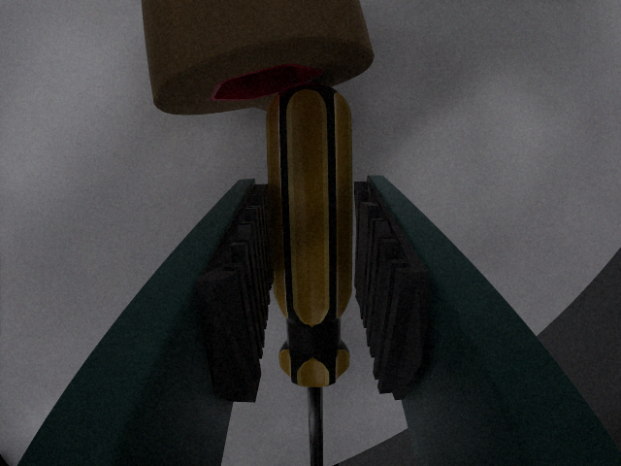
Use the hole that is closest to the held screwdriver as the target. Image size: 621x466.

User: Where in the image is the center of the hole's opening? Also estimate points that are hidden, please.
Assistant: [265, 84]
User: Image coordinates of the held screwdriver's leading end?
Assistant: [307, 84]
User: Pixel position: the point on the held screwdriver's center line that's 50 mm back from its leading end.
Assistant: [312, 281]
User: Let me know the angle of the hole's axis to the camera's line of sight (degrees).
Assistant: 76°
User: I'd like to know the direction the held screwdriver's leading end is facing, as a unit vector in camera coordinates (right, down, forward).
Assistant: [-0.02, -0.97, -0.22]
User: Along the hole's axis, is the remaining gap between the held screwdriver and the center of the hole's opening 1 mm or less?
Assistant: Yes
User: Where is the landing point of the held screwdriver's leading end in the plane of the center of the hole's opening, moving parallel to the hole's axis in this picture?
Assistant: [307, 82]
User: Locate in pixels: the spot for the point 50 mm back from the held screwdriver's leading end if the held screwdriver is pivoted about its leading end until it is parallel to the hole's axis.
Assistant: [346, 276]
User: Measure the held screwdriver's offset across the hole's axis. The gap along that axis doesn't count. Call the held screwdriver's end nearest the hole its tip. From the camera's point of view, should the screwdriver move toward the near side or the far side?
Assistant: Toward the near side.
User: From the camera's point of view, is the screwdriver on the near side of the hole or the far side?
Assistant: The far side.
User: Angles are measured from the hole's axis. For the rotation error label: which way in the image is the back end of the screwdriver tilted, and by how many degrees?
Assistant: Left, 10°
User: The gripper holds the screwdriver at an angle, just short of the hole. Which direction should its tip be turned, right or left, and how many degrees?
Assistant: Left, 10 degrees
